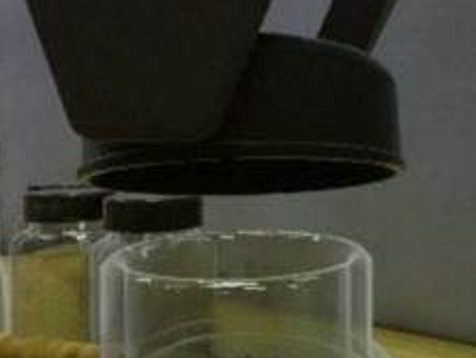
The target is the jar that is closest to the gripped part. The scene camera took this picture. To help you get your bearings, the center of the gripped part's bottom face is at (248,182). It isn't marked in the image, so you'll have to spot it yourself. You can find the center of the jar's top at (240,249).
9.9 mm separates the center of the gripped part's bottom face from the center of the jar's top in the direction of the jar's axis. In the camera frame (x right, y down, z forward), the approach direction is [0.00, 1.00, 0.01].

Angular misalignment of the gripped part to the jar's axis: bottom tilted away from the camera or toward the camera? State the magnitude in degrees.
10 deg toward

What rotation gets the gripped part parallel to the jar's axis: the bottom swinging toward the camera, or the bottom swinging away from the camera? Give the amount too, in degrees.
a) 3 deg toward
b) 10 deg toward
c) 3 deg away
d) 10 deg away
d

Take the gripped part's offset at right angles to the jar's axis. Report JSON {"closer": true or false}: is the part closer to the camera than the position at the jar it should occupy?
{"closer": true}

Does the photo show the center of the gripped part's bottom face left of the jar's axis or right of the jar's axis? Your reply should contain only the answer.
right

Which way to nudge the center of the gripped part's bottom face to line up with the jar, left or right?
left
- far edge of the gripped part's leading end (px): (247,195)
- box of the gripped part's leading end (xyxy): [76, 156, 406, 196]
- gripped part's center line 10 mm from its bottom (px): (246,112)
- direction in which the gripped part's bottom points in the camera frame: [0.04, 0.99, -0.16]
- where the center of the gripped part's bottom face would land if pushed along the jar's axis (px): (248,253)
